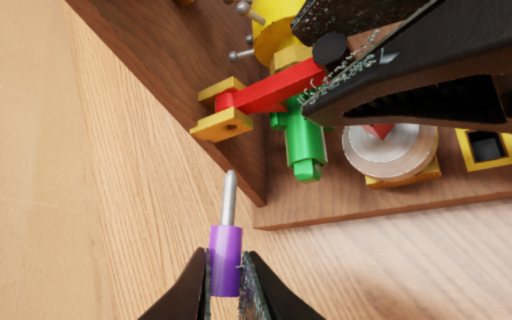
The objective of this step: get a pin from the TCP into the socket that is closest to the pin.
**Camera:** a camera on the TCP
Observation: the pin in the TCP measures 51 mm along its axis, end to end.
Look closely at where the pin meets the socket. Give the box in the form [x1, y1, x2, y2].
[140, 70, 320, 250]
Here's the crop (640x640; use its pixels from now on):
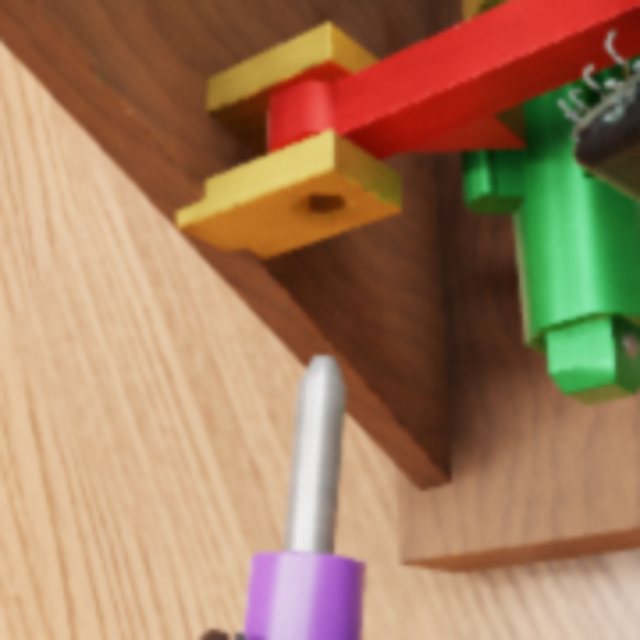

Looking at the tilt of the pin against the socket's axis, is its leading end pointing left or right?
right

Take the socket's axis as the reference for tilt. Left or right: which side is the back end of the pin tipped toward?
Left

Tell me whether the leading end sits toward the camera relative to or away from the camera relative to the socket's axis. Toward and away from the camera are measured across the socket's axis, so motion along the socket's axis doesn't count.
toward

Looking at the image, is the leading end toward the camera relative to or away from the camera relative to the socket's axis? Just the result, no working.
toward

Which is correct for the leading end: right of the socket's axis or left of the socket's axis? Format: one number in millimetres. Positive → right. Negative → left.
0

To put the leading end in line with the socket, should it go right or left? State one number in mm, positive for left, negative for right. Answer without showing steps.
0

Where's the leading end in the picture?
[324, 358]

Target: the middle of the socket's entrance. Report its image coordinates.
[322, 208]

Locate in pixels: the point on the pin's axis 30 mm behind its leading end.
[304, 604]

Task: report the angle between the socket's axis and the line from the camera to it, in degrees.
63.2°

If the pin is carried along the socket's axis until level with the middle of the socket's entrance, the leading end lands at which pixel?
[321, 188]

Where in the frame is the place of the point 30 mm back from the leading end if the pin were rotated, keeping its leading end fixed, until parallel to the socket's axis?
[329, 604]

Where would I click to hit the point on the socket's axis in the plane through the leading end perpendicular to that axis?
[325, 372]
